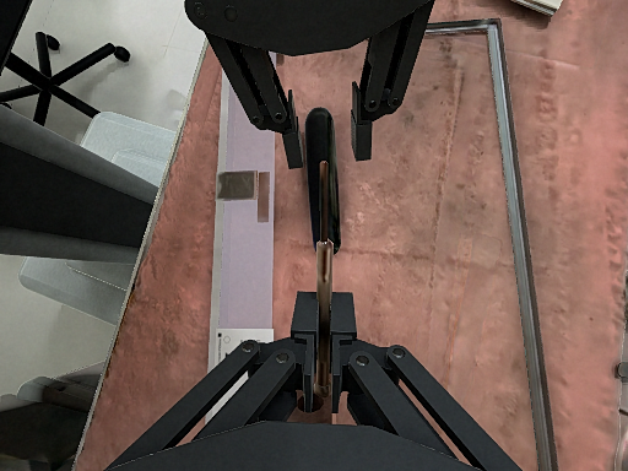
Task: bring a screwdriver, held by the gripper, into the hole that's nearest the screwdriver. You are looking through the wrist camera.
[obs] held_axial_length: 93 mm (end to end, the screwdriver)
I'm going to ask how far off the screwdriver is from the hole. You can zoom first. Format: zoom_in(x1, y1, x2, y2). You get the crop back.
zoom_in(240, 290, 370, 420)
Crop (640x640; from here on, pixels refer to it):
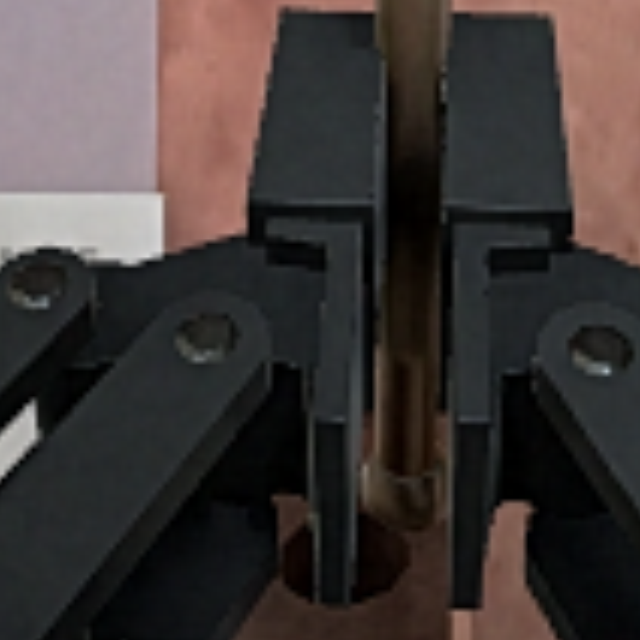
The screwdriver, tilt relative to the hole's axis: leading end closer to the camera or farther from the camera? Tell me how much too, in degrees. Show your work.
If it were straight, the screwdriver would be seen about 55° from end-on
It's seen about 36° from end-on
Its rear end leans 55 - 36 = 19° closer to the camera, so its leading end points farther from the camera
Final answer: 19 degrees farther
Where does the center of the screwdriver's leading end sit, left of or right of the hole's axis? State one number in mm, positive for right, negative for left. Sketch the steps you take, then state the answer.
Leading end at (408, 493), hole at (343, 556)
Gap along the axis ≈ 5.7 mm
Pushed straight in, it lands at (412, 556)
Its miss has a component of 69.3 px right
Scale that way ≈ 11.76 px/mm
Offset = 69.3 / 11.76 = 5.9 mm
Final answer: +5.9
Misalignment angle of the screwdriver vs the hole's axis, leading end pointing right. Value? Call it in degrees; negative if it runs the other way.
-2
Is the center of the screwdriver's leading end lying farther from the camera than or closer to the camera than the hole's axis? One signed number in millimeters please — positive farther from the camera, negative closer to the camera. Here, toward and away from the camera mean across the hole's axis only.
-0.7
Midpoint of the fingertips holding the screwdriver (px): (413, 77)
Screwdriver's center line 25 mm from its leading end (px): (410, 274)
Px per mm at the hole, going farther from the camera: 8.2
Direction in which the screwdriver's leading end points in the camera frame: [0.01, 0.90, 0.43]
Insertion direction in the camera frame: [0.07, 0.99, 0.12]
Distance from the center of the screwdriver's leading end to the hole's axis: 5.9 mm
